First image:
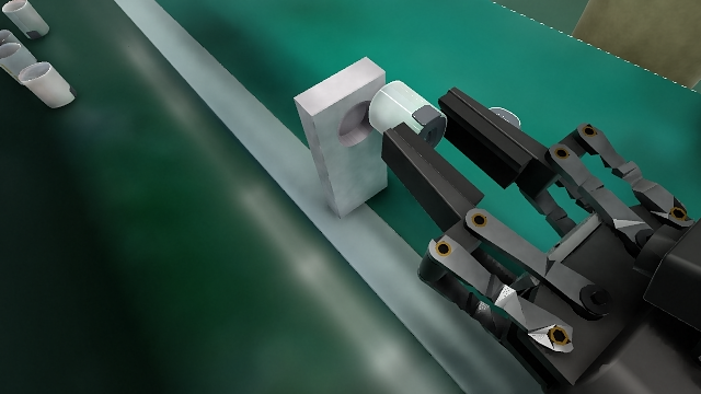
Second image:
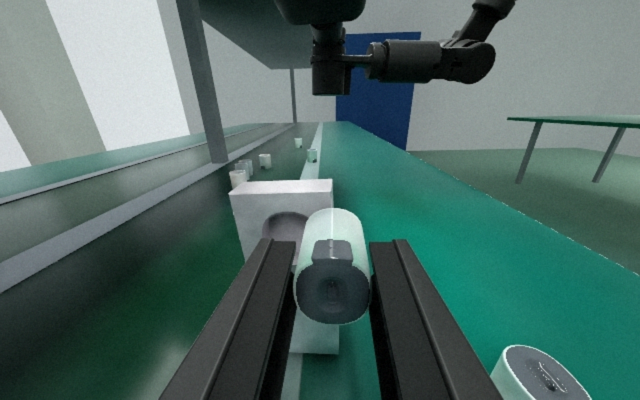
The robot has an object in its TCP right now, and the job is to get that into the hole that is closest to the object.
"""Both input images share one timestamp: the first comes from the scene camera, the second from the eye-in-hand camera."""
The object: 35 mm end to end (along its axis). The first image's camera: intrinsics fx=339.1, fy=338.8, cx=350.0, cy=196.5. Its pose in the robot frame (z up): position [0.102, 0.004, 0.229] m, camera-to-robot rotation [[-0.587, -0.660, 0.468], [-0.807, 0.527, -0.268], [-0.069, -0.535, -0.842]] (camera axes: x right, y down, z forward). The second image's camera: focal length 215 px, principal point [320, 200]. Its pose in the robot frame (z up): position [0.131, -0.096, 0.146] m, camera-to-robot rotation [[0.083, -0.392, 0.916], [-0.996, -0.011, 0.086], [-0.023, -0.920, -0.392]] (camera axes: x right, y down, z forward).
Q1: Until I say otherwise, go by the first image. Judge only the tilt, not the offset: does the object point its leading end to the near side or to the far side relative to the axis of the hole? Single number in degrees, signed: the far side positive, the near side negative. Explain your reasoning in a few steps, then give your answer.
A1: If it were straight, the object would be seen about 56° from end-on
It's seen about 56° from end-on
Its rear end leans 56 - 56 = 0°
Final answer: 0

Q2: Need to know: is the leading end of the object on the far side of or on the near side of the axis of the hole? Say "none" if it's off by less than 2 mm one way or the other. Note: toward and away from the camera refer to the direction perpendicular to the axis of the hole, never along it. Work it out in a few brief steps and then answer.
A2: The first image: leading end at [386, 104], hole at [357, 124]
The second image: leading end at [333, 236], hole at [290, 239]
Let g be the gap along the axis, d the offset away from the first image's camera, and s the offset downward in the first image
s ≈ -19.2 mm
In the first image it looks 4.7 mm out along the axis: 0.81 g + 0.58 d + 0.03 s = 4.7
In the second image it looks 18.5 mm across the axis (right is positive): 0.8 d - 0.59 s = 18.5
Solving: g = 0.1 mm, d = 9.0 mm
Final answer: Far side

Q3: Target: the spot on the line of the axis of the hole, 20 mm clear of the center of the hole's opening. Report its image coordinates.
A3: [379, 145]

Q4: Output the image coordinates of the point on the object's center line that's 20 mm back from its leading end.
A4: [410, 123]

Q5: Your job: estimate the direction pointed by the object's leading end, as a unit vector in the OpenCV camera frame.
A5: [-0.60, -0.65, 0.47]

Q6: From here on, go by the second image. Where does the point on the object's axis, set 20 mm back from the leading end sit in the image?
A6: [332, 264]

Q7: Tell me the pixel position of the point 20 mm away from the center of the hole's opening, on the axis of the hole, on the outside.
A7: [280, 267]

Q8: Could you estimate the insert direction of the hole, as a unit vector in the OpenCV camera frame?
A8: [0.08, -0.39, 0.92]

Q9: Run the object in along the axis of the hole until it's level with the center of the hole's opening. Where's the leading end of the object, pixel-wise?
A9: [333, 236]

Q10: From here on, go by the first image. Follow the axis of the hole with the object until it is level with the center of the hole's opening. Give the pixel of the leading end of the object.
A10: [386, 104]
